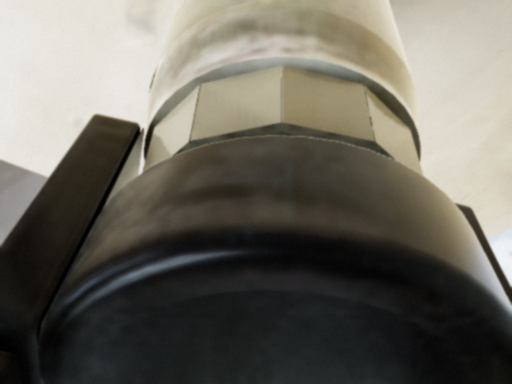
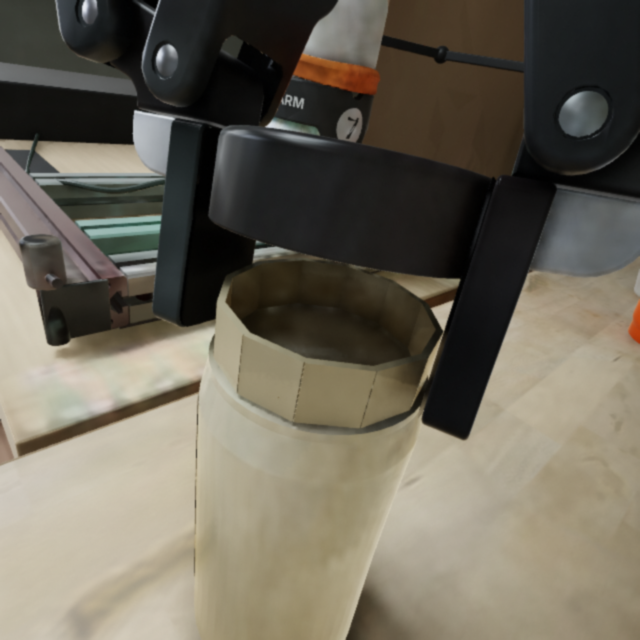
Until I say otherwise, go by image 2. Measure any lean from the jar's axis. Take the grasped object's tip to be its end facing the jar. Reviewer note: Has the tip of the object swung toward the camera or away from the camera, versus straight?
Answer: The tip has swung 12.9° toward the camera.
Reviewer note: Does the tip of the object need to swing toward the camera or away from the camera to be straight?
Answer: The tip needs to swing 12.9° away from the camera.
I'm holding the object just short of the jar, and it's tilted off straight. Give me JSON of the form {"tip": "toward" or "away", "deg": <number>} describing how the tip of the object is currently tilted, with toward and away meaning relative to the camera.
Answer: {"tip": "toward", "deg": 12.9}
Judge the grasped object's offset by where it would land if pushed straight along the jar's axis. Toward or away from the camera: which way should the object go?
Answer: Toward the camera
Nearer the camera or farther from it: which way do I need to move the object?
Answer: Nearer the camera.
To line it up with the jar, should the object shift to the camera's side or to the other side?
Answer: the camera's side
